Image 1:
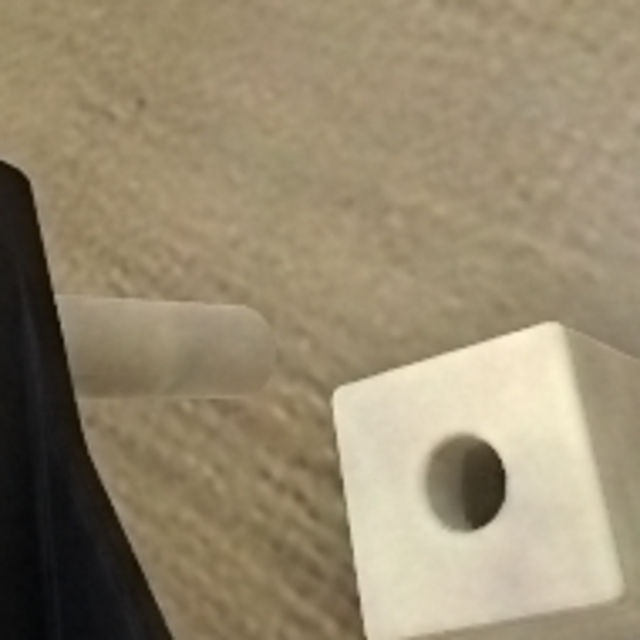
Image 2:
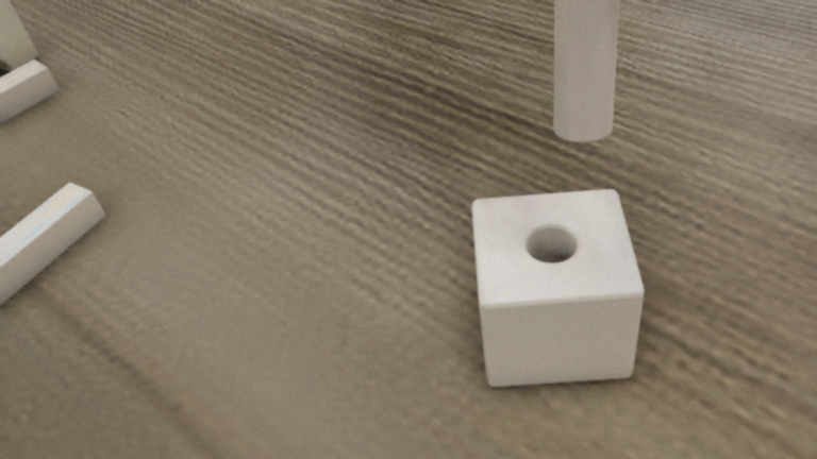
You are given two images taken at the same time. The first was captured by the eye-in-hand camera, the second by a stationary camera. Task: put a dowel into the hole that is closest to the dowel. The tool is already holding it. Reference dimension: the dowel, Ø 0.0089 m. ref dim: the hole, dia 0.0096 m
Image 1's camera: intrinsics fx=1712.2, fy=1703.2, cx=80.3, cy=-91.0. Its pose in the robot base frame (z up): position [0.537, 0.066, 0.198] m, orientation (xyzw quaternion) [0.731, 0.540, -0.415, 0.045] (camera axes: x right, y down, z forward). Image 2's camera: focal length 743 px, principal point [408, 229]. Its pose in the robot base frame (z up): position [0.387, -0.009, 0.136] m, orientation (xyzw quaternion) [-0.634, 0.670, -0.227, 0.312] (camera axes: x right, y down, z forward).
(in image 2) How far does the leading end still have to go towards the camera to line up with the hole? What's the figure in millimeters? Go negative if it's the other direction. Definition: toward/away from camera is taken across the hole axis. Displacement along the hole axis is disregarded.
-8
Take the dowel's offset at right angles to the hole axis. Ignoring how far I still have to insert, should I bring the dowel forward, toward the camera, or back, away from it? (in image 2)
I should bring it back.
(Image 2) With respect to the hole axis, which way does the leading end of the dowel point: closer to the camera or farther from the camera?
closer
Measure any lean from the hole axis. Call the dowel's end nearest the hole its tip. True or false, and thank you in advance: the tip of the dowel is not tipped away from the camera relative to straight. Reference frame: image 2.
True
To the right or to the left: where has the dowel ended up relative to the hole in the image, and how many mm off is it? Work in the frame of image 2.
To the right, 5 mm
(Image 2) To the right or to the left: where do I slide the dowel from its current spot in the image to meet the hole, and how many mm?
To the left, 5 mm
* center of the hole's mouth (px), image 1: [460, 482]
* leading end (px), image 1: [240, 351]
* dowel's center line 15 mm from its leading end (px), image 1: [145, 349]
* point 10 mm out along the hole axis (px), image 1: [411, 466]
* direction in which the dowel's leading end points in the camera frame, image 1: [0.65, 0.20, 0.73]
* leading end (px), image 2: [582, 130]
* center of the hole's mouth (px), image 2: [551, 241]
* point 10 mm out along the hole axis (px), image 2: [551, 204]
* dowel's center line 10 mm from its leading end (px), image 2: [584, 69]
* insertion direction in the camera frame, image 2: [0.13, 0.70, 0.70]
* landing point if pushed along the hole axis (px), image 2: [576, 271]
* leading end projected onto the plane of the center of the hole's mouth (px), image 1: [418, 415]
